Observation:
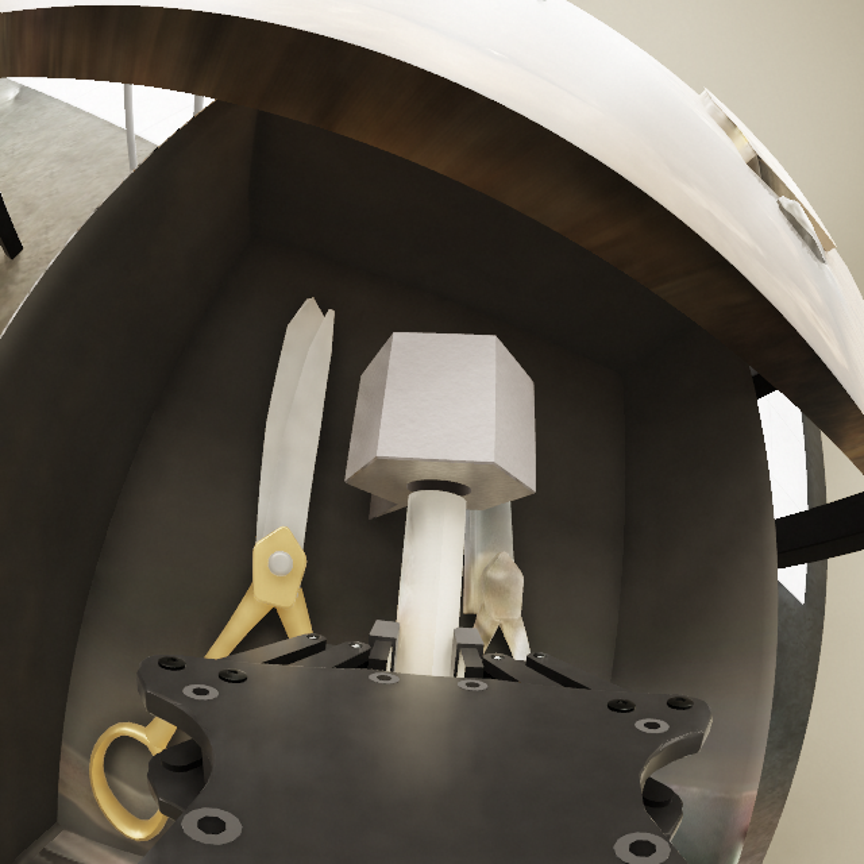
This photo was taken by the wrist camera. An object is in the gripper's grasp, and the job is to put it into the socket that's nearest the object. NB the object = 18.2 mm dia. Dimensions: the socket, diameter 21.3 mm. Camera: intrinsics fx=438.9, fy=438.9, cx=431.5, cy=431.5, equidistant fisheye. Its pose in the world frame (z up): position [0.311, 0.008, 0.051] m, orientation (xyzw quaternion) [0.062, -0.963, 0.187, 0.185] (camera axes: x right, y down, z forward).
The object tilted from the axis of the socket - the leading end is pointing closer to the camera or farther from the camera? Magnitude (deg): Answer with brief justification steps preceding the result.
If it were straight, the object would be seen about 76° from end-on
It's seen about 73° from end-on
Its back end leans 76 - 73 = 3° closer to the camera, so its leading end points farther from the camera
So: Farther, 3 degrees
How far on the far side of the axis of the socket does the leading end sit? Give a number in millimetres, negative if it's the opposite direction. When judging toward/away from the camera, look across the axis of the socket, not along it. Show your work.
Leading end at x=437, y=499, socket at x=438, y=489
Gap along the axis ≈ 4.0 mm
Pushed straight in, it lands at x=438, y=487
Its miss has a component of 2.1 px closer to the camera
Scale that way ≈ 0.85 px/mm
Offset = 2.1 / 0.85 = 2.5 mm
So: -2.5
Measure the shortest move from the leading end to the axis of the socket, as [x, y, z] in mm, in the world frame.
[-1.1, 0.0, -2.2]
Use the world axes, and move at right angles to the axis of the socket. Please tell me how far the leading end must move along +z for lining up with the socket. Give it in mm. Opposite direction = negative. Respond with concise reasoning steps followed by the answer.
Move right ≈ 0.2 mm, along [-0.93, 0.02, 0.38]
Move farther from the camera ≈ 2.5 mm, along [-0.38, 0.01, -0.93]
z: 0.2 × 0.38 + 2.5 × -0.93 = -2.2 mm
So: -2.2
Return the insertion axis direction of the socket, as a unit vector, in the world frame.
[-0.03, -1.00, 0.00]
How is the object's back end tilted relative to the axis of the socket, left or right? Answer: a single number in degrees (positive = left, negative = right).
0
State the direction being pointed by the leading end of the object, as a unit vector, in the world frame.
[-0.05, -1.00, -0.04]
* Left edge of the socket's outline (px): x=405, y=486
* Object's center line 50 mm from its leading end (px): x=424, y=659
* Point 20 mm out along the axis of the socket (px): x=434, y=550
